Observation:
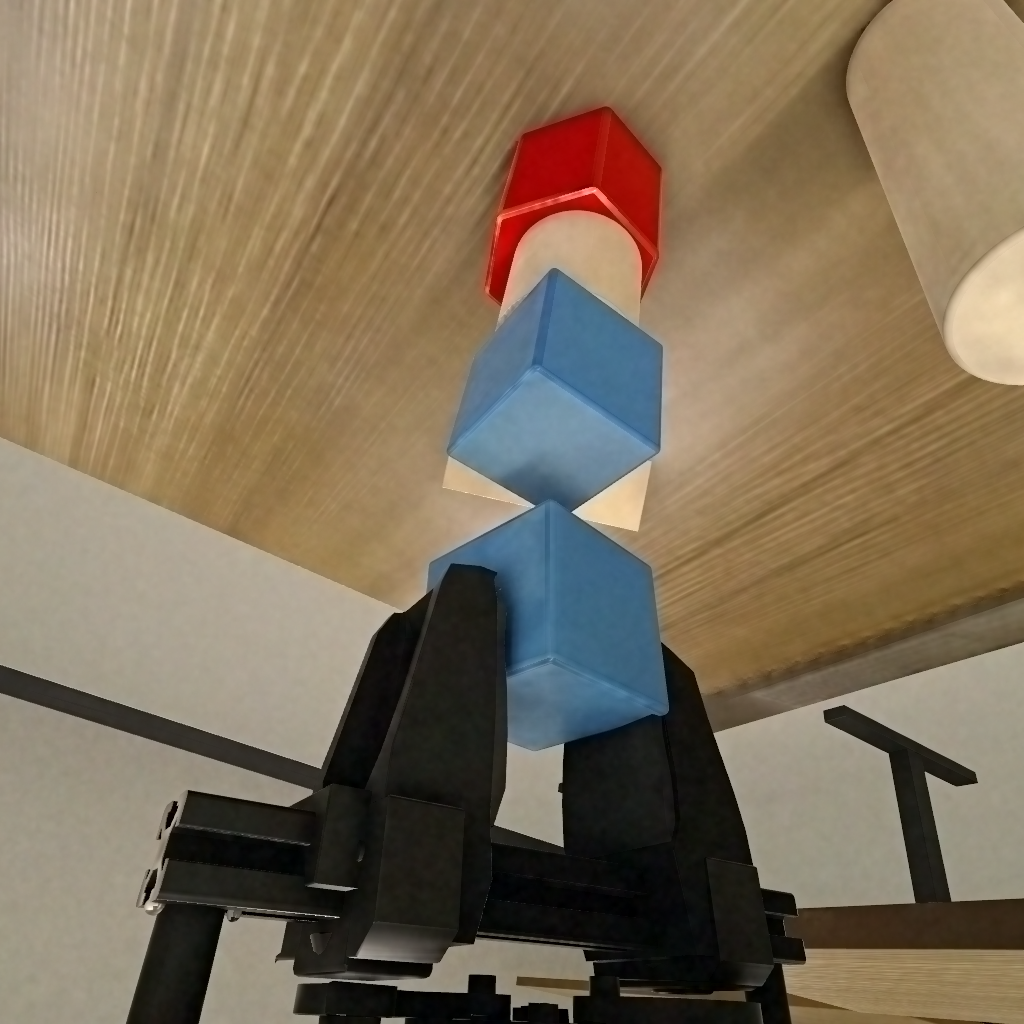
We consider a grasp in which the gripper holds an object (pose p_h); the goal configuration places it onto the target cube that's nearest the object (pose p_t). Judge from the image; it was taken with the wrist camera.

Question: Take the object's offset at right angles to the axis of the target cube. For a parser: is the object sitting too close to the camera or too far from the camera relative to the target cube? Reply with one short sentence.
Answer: It is too far from the camera.

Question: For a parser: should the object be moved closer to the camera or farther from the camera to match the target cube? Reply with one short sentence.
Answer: It should be moved closer to the camera.

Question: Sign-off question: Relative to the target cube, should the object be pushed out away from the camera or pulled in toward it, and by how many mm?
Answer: In toward the camera, 17 mm

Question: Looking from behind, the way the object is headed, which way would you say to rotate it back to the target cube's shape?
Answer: Counterclockwise.

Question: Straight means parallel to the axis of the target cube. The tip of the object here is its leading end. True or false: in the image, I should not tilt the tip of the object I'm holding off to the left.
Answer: True

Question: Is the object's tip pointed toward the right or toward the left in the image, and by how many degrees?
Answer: Toward the left, 7.5°

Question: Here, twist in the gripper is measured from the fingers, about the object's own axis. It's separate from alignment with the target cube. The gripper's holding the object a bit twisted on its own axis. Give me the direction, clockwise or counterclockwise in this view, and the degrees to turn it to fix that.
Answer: Counterclockwise, 11.4°

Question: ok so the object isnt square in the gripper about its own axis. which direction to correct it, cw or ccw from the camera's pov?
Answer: ccw

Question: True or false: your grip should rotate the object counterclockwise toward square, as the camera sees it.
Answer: True
